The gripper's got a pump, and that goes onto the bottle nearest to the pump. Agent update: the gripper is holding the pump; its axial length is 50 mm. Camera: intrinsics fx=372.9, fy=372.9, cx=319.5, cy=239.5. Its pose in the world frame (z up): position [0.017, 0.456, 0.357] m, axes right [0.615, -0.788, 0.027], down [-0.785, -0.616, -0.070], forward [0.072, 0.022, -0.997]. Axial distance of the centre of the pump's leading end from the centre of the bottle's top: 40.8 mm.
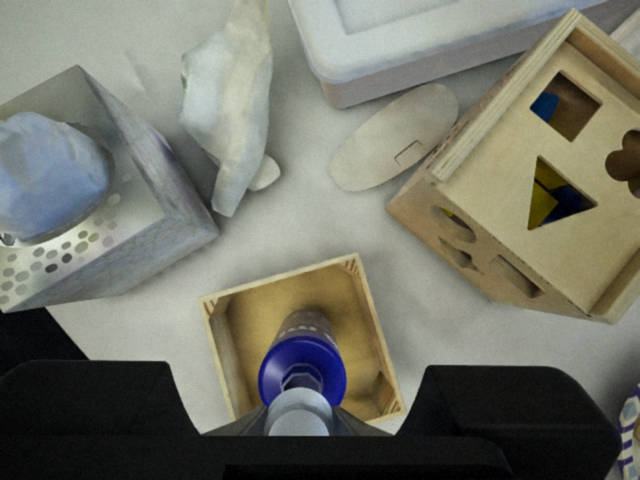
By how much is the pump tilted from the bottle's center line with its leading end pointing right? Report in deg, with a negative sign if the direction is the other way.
-0.3
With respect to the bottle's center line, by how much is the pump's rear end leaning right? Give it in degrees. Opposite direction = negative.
+0.3
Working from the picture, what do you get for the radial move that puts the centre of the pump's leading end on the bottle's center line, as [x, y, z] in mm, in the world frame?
[-1.9, -1.0, 0.0]
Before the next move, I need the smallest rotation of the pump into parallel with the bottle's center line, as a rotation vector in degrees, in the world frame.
[0, -1, 0]
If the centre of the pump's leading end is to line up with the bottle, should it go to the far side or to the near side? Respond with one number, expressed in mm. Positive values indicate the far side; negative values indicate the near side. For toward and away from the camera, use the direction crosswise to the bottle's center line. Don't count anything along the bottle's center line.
+2.1
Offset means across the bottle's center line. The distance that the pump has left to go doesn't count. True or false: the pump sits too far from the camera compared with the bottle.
False
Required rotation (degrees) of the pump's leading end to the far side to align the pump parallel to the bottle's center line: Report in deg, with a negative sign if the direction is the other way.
-0.7
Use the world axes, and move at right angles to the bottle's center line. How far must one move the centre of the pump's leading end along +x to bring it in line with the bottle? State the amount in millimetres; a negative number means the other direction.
-1.9
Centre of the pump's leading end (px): [299, 422]
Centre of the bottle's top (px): [301, 393]
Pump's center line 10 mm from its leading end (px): [299, 433]
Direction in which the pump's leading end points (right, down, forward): [-0.03, 0.08, 1.00]
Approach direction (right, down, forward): [-0.03, 0.07, 1.00]
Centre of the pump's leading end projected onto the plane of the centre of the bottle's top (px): [302, 389]
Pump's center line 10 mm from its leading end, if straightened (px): [299, 433]
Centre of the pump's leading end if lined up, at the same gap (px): [299, 427]
